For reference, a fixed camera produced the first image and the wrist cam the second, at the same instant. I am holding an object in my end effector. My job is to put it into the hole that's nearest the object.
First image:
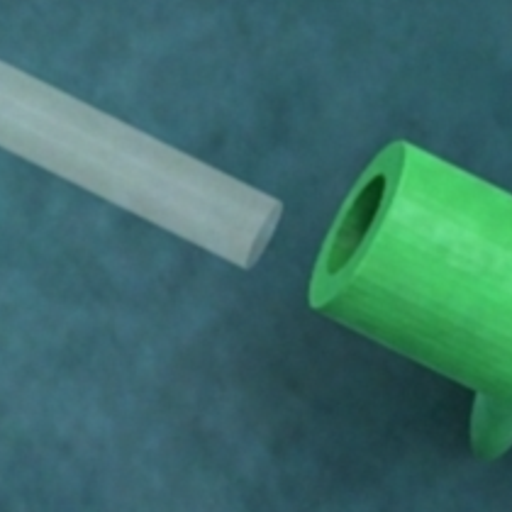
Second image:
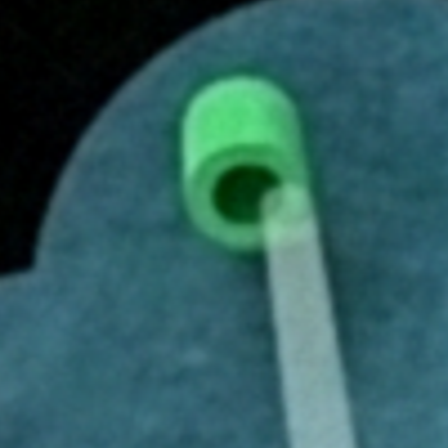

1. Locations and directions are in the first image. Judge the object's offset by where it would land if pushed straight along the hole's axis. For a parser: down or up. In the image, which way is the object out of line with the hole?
down
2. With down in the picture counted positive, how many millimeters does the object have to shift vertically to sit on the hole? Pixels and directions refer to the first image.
-7.4 mm
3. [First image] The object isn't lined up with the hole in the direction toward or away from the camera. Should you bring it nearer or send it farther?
Farther
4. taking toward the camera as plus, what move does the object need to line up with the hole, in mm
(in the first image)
-5.1 mm
